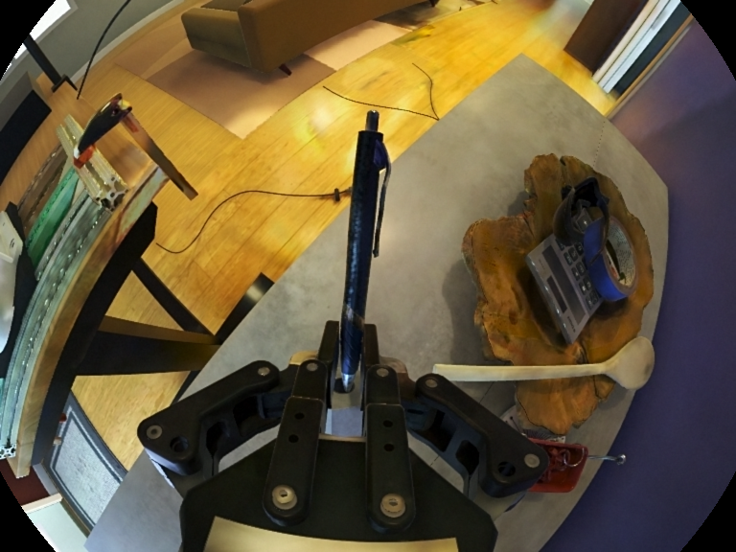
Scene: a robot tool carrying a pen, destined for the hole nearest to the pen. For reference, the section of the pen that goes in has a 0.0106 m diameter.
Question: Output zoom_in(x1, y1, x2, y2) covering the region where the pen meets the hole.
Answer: zoom_in(300, 320, 400, 420)
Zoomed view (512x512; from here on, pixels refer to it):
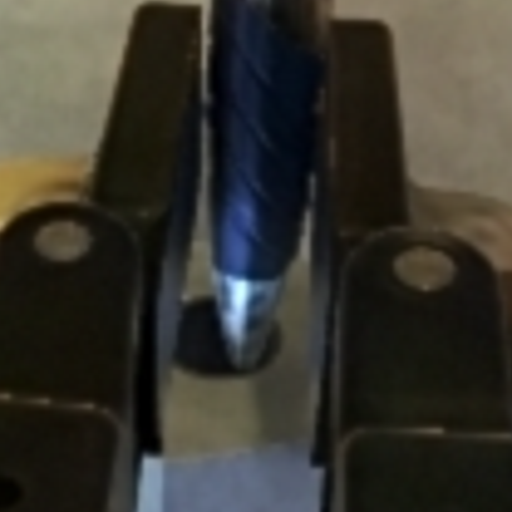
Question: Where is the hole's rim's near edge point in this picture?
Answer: [215, 375]
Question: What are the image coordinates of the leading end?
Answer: [244, 360]
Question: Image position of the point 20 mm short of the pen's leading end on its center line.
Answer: [255, 220]
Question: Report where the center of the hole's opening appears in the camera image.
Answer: [217, 336]
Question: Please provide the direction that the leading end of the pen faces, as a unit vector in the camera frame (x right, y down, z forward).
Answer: [-0.10, 0.94, 0.32]
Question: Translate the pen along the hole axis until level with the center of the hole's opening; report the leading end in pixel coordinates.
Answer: [243, 370]
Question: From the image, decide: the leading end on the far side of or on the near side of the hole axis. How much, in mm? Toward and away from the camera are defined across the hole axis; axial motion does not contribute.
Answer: 5.7 mm to the near side
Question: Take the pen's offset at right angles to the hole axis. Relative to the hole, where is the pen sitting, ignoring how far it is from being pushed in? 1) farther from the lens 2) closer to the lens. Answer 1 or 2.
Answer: 2
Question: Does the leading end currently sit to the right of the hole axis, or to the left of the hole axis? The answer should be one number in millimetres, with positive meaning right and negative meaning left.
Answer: +3.1
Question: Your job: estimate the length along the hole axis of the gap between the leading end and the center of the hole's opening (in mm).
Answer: 1.6
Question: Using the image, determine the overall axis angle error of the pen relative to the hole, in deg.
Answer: 0.9
